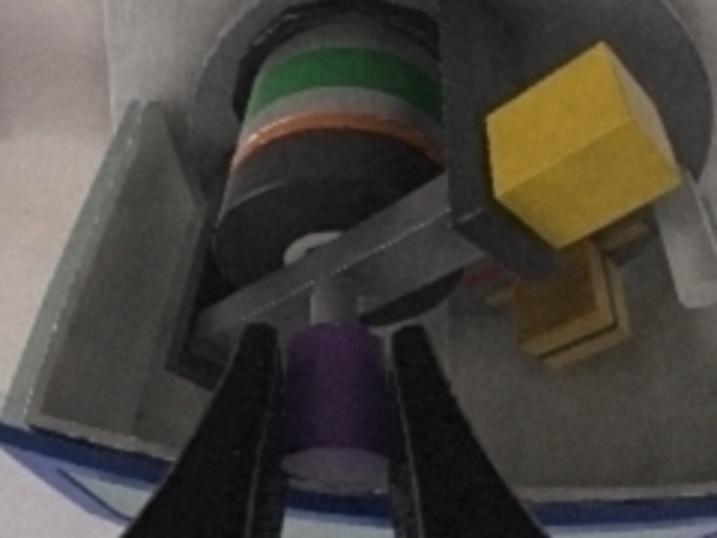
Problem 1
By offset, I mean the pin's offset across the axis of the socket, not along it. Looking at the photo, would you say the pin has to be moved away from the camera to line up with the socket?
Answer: Yes
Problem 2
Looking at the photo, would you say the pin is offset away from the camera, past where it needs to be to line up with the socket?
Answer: No
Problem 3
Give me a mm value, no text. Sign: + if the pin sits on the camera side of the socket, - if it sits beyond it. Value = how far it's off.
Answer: 9
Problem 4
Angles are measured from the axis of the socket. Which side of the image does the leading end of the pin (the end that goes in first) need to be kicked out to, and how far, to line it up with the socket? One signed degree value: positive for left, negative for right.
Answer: -5°
